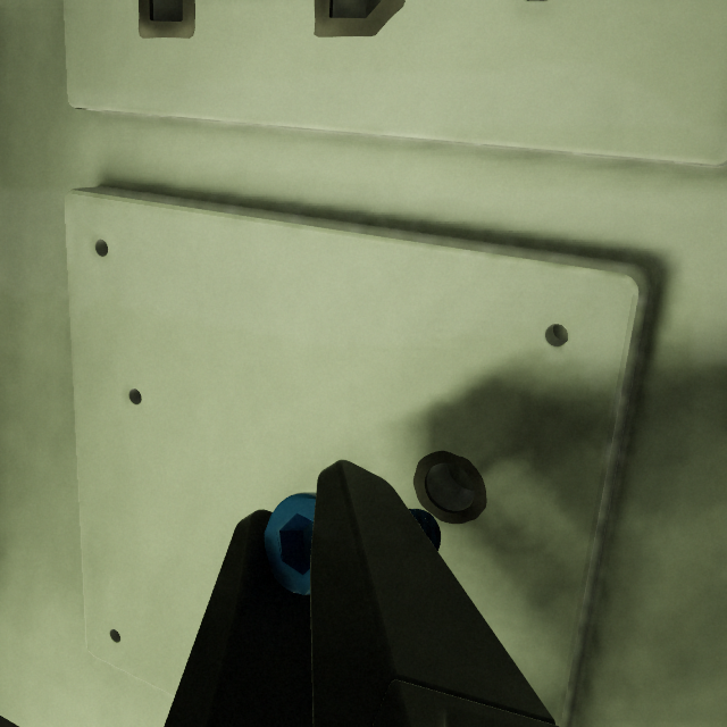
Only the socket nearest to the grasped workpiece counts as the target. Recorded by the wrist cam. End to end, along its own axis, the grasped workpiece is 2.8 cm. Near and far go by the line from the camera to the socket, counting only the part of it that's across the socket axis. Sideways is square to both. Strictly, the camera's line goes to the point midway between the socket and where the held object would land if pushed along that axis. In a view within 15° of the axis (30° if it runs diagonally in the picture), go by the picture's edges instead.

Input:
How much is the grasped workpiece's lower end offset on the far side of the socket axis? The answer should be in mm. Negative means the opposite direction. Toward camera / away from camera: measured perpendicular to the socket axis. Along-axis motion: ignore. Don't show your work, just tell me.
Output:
4.4
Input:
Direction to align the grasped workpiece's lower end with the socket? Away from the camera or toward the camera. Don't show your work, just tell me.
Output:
toward
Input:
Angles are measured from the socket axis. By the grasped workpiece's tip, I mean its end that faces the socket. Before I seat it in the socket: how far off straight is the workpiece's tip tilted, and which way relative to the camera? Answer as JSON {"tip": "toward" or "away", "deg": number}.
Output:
{"tip": "away", "deg": 10}
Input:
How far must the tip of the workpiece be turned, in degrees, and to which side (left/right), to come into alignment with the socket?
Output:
21 degrees, left
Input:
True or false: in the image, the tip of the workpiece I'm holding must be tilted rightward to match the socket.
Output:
False
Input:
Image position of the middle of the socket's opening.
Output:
x=449, y=488
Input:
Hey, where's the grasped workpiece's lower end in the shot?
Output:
x=419, y=535
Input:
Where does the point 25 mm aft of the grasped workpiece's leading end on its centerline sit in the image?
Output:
x=315, y=542
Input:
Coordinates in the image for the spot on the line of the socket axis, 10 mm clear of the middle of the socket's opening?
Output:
x=424, y=512
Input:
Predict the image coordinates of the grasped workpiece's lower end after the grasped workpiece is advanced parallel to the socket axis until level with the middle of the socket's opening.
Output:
x=441, y=512
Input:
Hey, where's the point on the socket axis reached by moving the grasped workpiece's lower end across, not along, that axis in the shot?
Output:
x=426, y=510
